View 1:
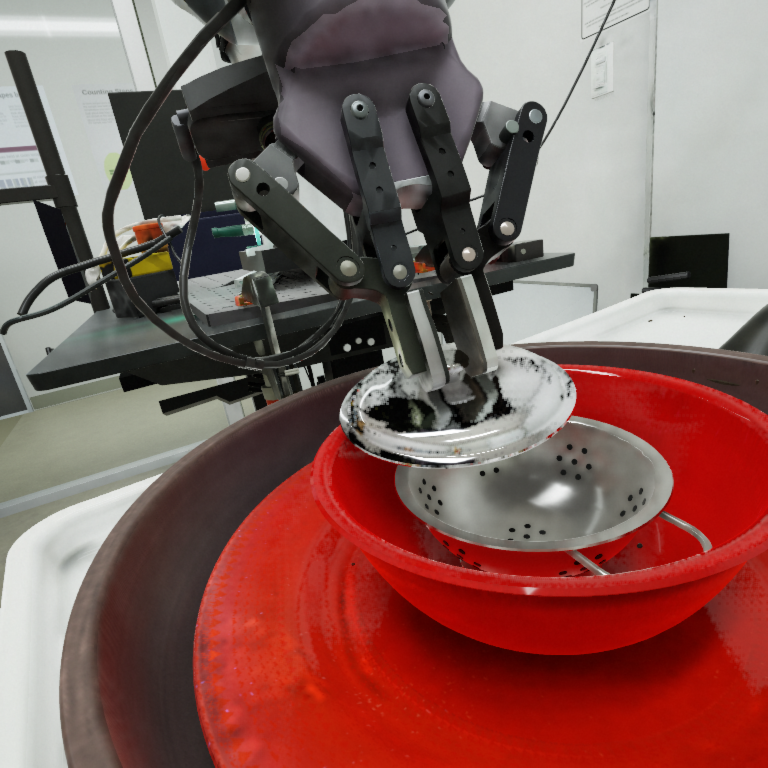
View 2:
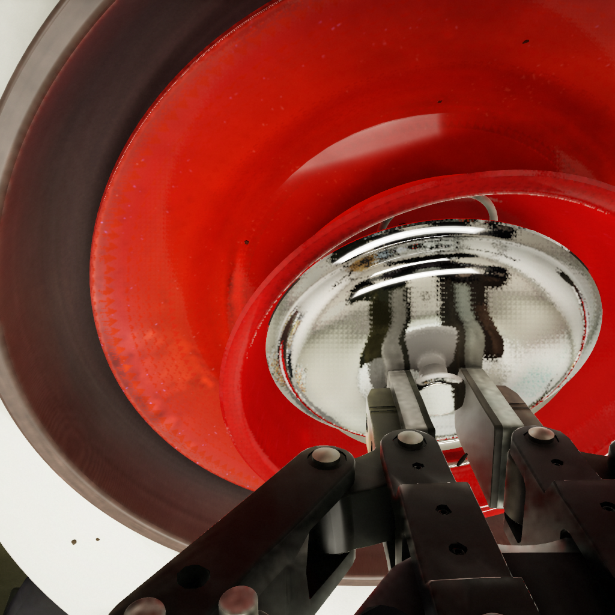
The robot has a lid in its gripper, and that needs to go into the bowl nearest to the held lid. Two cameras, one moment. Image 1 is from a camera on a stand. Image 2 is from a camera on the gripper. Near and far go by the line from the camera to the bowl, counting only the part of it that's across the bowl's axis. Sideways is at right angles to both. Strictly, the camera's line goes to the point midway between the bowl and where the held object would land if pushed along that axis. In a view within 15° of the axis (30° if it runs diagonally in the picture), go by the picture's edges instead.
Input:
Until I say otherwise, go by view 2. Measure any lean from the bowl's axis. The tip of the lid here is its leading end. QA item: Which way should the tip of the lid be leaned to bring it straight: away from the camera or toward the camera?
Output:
The tip should be leaned 6° away from the camera.
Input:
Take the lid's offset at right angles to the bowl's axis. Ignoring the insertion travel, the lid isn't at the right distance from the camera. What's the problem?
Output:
It's too close to the camera.
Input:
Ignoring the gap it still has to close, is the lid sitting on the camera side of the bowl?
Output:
Yes
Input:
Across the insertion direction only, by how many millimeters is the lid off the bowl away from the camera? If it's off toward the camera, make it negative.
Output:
-33.3 mm
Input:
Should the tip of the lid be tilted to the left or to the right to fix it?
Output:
The tip should be tilted to the left.
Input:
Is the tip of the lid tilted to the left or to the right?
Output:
The tip is tilted to the right.
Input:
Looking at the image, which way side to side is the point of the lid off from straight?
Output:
Right
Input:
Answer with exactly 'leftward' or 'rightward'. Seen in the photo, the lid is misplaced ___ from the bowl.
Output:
leftward
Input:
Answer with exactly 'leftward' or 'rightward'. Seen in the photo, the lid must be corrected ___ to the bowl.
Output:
rightward
